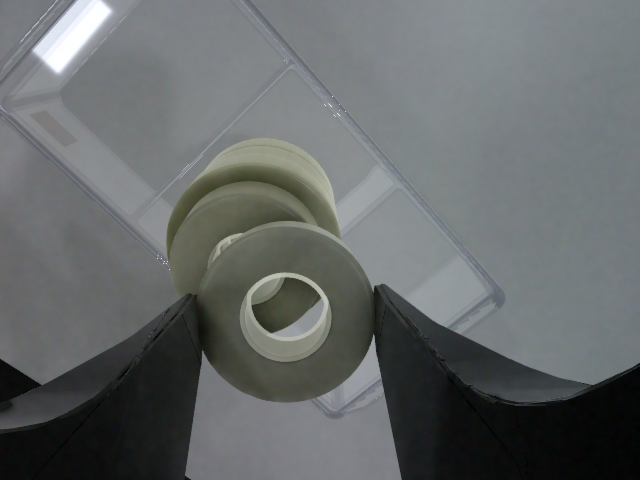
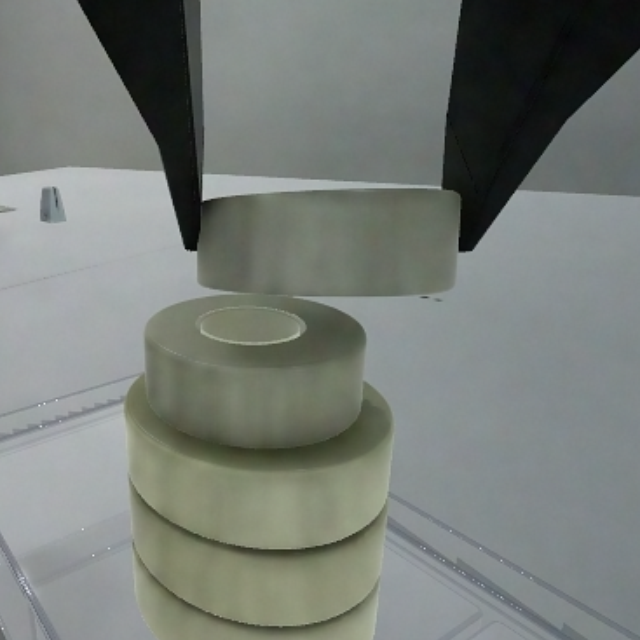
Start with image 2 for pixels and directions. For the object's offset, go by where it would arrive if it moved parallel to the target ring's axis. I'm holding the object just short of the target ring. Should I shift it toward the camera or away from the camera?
I should shift it away from the camera.
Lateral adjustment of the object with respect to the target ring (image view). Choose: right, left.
Left
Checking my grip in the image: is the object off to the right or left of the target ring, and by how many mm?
Right, 13.1 mm
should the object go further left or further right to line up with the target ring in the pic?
further left
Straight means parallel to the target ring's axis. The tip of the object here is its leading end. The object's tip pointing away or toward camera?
toward
